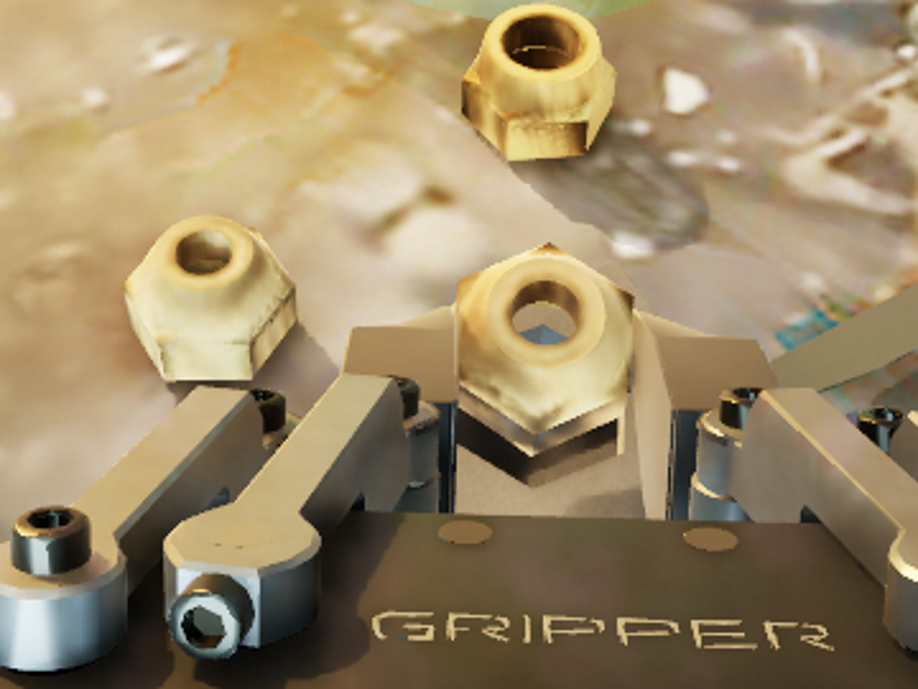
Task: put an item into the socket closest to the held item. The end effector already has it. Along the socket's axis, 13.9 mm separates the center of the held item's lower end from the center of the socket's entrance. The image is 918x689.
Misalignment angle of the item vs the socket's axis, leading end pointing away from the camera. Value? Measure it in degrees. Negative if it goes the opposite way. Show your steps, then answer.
Leading end at (538, 362)
10 mm back along its center line: (542, 336)
If it were straight, that would be at (542, 318)
The difference has a component of 15.9 px towards the camera
At about 5.87 px/mm, that's 15.9 / 5.87 = 2.7 mm
Its back end leans asin(2.7 / 10) = 16° that way, so its leading end points away from the camera
Answer: +16
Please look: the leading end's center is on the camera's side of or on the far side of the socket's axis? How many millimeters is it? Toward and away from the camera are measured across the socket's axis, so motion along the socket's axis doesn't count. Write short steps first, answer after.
Leading end at (538, 362), socket at (537, 403)
Gap along the axis ≈ 13.9 mm
Pushed straight in, it lands at (533, 419)
Its miss has a component of 16.4 px towards the camera
Scale that way ≈ 5.65 px/mm
Offset = 16.4 / 5.65 = 2.9 mm
Answer: 2.9 mm to the camera's side
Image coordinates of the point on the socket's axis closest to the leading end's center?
(543, 346)
